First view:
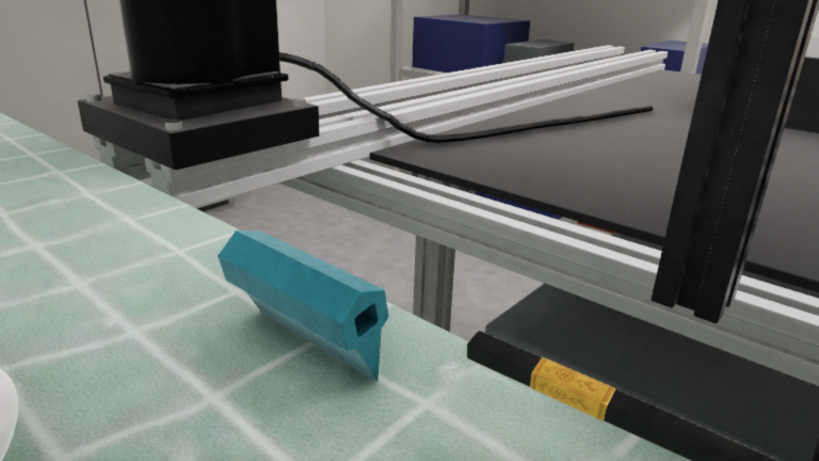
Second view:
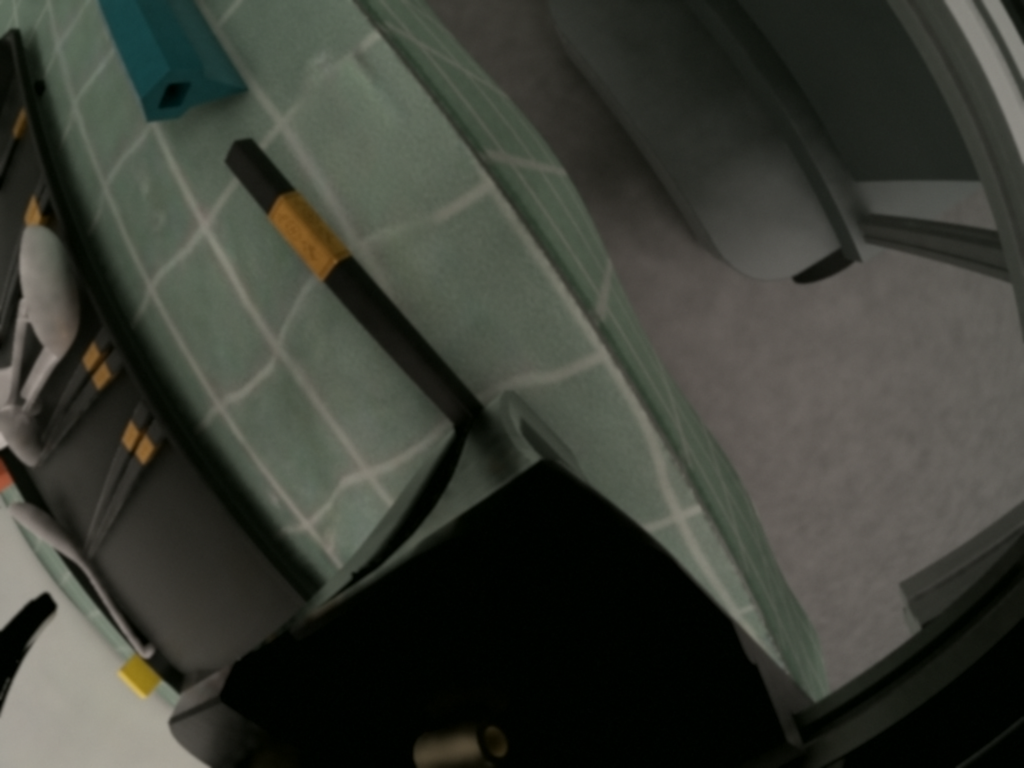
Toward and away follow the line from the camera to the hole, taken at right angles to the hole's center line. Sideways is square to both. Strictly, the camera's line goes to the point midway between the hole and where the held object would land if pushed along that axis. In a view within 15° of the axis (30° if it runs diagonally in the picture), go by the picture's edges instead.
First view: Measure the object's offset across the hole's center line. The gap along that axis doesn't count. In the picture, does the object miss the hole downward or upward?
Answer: It misses upward in the picture.
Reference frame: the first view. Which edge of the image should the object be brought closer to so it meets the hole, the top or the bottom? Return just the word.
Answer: bottom
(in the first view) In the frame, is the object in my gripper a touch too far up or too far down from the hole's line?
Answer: up
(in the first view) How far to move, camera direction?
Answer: 5.7 mm toward the camera.
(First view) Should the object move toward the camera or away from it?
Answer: toward
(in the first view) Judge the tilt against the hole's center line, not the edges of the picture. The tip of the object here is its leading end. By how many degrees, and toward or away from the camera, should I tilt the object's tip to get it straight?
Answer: 6 degrees, away from the camera.
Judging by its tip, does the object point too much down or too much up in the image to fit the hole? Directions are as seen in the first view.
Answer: down
